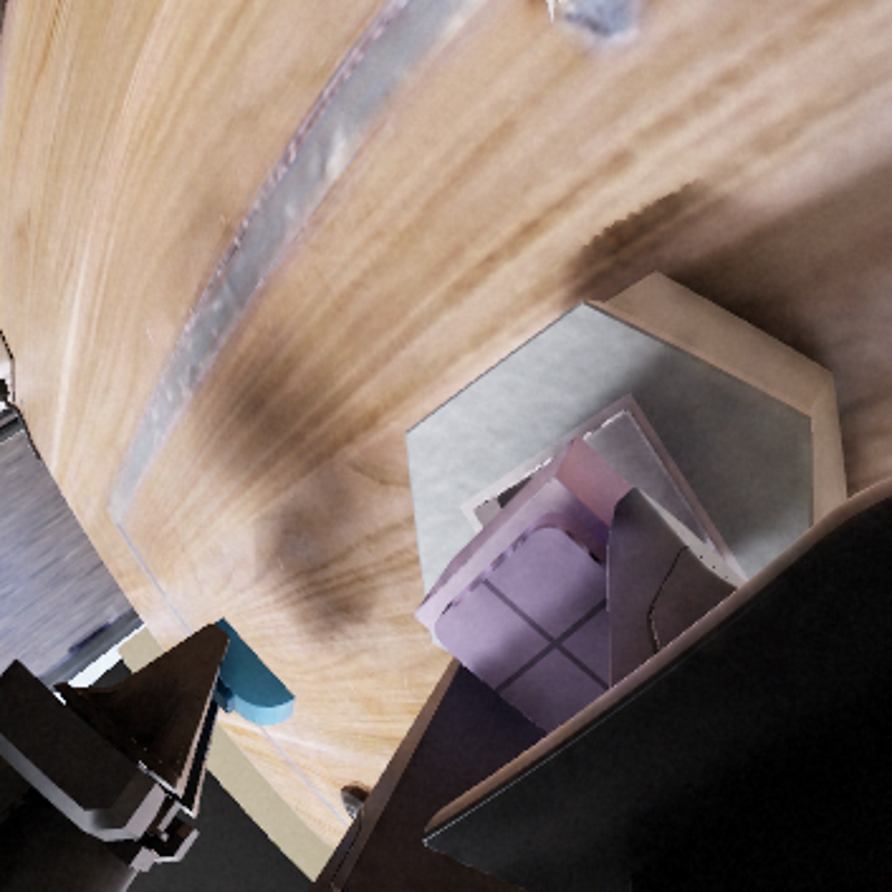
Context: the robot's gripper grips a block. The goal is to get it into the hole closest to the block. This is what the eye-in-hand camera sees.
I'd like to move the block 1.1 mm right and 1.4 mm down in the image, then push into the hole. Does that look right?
No. That move goes the wrong way. Swing the block's tail end 8° left and 8° up in the image, pivoting on its leading end. Twist it 11° clockwise, as seen from its tail end. Move the block 1.1 mm right and 1.4 mm up in the image. Then push it straight in.
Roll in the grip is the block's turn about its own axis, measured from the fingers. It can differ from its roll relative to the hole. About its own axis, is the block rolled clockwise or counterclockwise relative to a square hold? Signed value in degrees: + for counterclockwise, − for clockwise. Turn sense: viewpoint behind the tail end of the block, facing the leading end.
0
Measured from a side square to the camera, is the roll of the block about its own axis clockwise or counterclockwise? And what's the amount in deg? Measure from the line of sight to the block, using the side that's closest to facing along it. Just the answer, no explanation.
clockwise, 27°
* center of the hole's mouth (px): (599, 546)
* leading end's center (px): (581, 565)
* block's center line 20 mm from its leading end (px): (561, 629)
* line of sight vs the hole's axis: 23°
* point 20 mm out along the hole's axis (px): (562, 584)
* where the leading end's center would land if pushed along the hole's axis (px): (592, 553)
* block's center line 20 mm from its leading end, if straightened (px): (540, 609)
